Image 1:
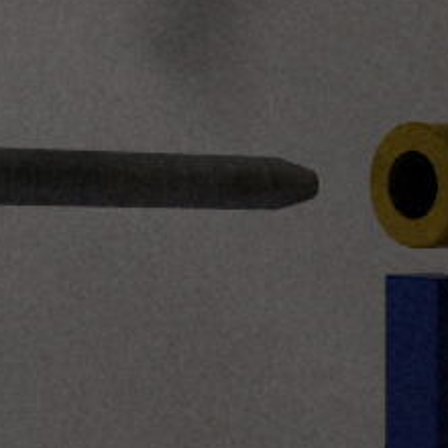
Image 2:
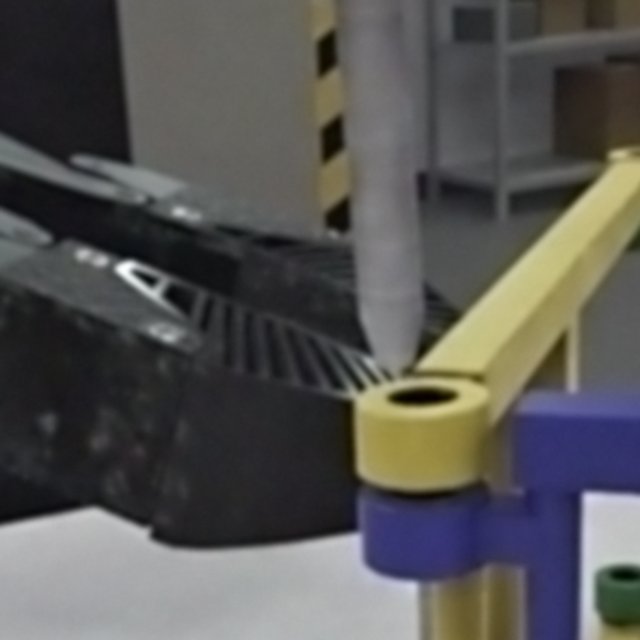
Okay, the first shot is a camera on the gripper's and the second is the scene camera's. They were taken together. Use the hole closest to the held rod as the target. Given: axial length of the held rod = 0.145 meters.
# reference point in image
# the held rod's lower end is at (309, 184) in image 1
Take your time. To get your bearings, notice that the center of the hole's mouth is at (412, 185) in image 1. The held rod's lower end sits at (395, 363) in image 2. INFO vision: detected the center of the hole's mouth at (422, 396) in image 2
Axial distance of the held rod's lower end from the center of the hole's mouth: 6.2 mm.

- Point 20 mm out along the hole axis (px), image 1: (278, 184)
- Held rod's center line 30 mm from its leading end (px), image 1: (86, 178)
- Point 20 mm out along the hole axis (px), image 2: (417, 201)
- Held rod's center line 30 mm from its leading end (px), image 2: (371, 41)
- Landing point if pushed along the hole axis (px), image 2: (397, 425)
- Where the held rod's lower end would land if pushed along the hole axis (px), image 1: (349, 184)
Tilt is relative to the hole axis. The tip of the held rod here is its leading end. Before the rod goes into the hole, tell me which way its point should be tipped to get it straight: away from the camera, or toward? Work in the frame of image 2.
Toward
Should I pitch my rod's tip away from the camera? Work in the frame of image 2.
No.
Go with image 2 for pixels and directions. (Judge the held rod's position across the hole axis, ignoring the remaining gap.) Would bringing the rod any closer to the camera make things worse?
Yes
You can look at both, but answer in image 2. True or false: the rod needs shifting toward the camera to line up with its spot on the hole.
False
